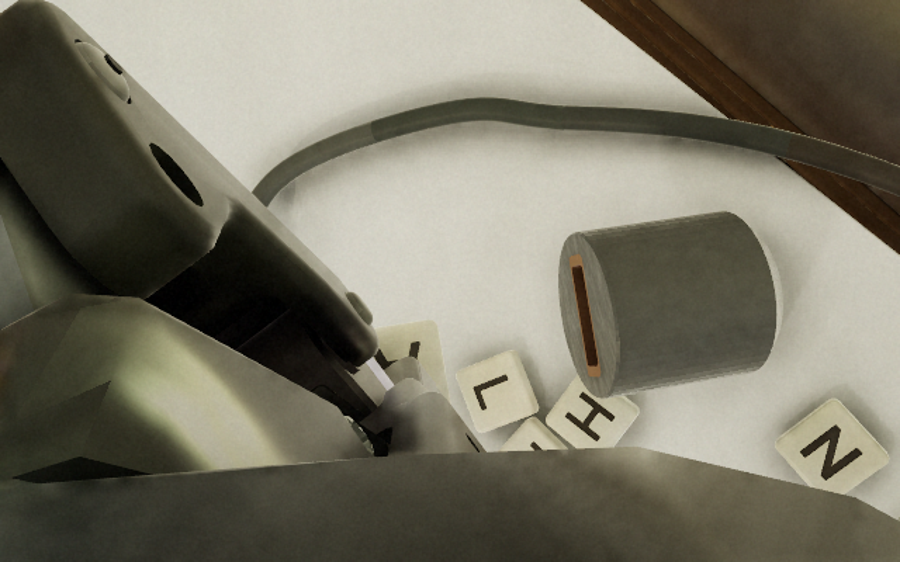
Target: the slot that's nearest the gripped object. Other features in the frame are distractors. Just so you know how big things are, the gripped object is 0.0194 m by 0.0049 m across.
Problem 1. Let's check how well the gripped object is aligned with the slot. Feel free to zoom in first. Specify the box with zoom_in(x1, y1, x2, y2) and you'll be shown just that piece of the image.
zoom_in(400, 220, 700, 520)
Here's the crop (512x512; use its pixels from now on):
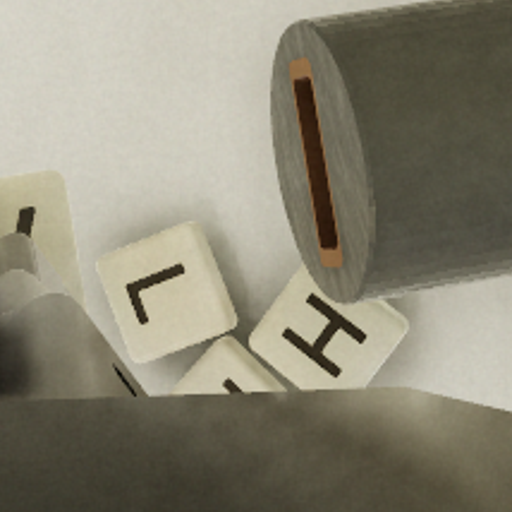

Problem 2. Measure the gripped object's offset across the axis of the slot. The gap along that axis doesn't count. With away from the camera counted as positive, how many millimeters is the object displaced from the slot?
-7.0 mm

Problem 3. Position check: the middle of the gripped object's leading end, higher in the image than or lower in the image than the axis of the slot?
lower

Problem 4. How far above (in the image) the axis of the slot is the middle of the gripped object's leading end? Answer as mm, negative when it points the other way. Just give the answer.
-5.7

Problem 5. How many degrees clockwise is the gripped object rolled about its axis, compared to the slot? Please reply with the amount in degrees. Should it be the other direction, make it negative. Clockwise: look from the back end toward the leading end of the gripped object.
-2

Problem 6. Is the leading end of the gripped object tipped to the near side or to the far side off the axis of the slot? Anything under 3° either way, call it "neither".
far side

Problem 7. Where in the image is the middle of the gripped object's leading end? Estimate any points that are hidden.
(72, 250)

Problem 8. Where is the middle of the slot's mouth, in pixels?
(315, 162)

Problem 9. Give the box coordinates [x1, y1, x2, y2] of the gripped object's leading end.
[51, 166, 94, 332]

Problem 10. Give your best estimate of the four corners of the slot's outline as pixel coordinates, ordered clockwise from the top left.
(292, 79), (310, 73), (339, 250), (320, 248)

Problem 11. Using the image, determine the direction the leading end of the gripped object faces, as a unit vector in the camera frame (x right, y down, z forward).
[0.91, -0.12, 0.39]

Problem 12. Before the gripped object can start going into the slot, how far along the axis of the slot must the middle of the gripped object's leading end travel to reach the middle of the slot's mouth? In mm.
33.3 mm

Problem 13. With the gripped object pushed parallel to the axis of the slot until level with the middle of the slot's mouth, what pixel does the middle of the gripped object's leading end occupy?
(341, 205)
